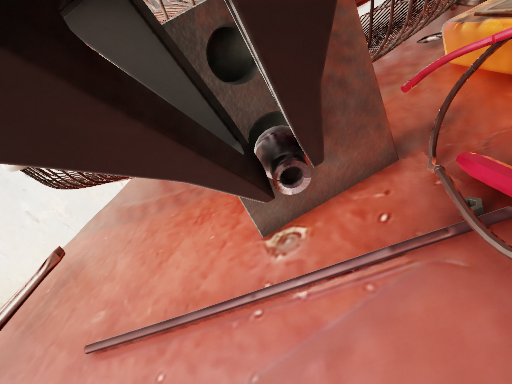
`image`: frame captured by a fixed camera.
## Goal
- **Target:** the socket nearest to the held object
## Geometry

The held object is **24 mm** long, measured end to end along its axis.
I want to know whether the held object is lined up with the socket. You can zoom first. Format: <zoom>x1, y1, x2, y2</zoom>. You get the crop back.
<zoom>200, 70, 350, 220</zoom>
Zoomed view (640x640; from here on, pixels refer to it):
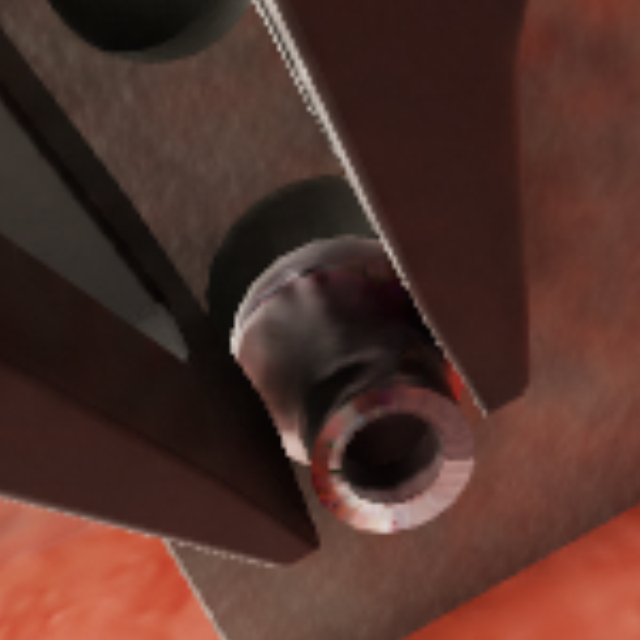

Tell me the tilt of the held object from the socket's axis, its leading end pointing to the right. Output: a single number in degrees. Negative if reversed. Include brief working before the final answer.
Leading end at (335, 332)
20 mm back along its center line: (375, 434)
If it were straight, that would be at (431, 410)
The difference has a component of 52.4 px to the left
At about 14.93 px/mm, that's 52.4 / 14.93 = 3.5 mm
Its rear end leans asin(3.5 / 20) = 10° that way, so its leading end points to the right
Answer: 10

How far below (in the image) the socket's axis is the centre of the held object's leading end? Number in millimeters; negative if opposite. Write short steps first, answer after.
Leading end at (335, 332), socket at (317, 286)
Gap along the axis ≈ 9.5 mm
Pushed straight in, it lands at (301, 304)
Its miss has a component of 16.7 px toward the bottom of the picture
Scale that way ≈ 11.86 px/mm
Offset = 16.7 / 11.86 = 1.4 mm
Answer: 1.4

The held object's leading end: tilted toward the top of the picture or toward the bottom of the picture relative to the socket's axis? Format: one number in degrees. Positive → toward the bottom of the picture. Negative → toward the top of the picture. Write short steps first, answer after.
Leading end at (335, 332)
20 mm back along its center line: (375, 434)
If it were straight, that would be at (431, 410)
The difference has a component of 22.1 px toward the bottom of the picture
At about 15.02 px/mm, that's 22.1 / 15.02 = 1.5 mm
Its rear end leans asin(1.5 / 20) = 4° that way, so its leading end points toward the top of the picture
Answer: -4
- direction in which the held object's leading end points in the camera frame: [-0.06, -0.45, 0.89]
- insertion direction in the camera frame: [-0.24, -0.37, 0.90]
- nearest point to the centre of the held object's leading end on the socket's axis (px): (353, 313)
